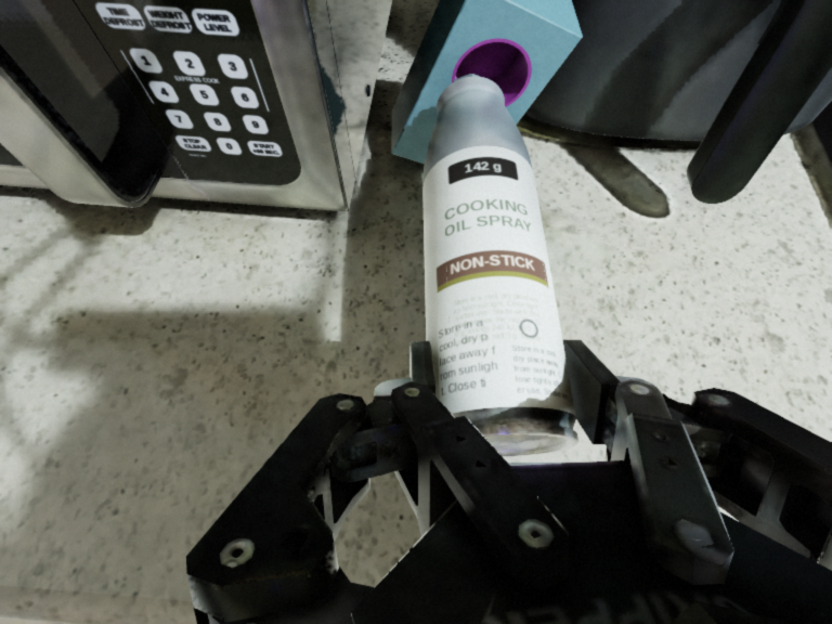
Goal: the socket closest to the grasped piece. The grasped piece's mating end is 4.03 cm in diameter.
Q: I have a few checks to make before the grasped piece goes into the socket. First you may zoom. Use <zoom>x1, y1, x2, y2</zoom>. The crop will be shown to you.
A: <zoom>270, 0, 690, 420</zoom>
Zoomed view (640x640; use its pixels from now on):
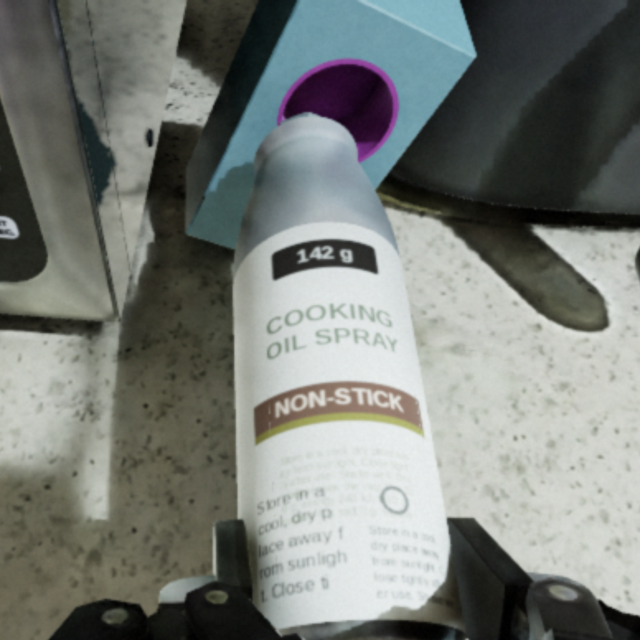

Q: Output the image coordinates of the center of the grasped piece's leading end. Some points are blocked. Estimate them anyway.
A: (303, 144)

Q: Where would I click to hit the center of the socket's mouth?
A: (337, 119)

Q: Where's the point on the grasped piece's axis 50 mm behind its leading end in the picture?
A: (313, 247)

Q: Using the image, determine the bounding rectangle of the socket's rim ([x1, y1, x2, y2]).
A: [282, 64, 393, 166]

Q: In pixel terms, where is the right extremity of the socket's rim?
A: (393, 106)

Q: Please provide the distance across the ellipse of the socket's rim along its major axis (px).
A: 116 px

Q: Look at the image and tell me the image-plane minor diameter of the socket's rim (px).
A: 96 px

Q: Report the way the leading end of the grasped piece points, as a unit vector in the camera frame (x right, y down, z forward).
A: [-0.01, -0.90, 0.44]

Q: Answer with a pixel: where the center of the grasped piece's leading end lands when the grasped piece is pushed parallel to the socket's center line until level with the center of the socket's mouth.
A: (300, 113)

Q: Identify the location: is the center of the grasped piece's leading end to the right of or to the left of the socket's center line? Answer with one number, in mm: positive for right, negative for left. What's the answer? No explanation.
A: -13.1

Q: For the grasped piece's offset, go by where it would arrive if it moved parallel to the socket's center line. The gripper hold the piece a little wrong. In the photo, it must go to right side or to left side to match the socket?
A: Right side

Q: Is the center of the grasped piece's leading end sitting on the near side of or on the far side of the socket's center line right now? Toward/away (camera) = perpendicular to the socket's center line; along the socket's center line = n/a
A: near side

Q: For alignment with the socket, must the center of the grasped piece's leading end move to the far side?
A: yes
